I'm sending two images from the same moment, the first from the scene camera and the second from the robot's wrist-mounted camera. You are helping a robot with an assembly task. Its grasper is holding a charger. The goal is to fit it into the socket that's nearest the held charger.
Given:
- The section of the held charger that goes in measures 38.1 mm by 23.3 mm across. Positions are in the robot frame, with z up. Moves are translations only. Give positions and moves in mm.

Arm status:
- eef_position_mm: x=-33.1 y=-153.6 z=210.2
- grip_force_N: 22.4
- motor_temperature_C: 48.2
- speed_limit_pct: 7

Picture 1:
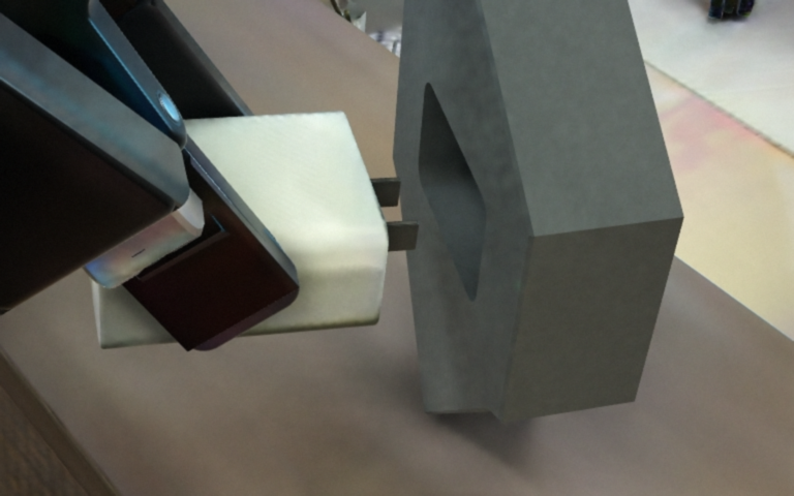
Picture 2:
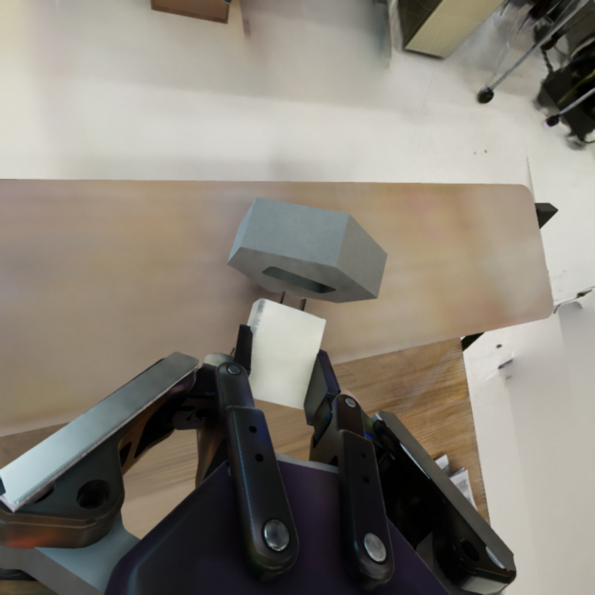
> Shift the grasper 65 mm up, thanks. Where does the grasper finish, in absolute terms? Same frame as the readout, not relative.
x=-33.1 y=-153.6 z=275.2
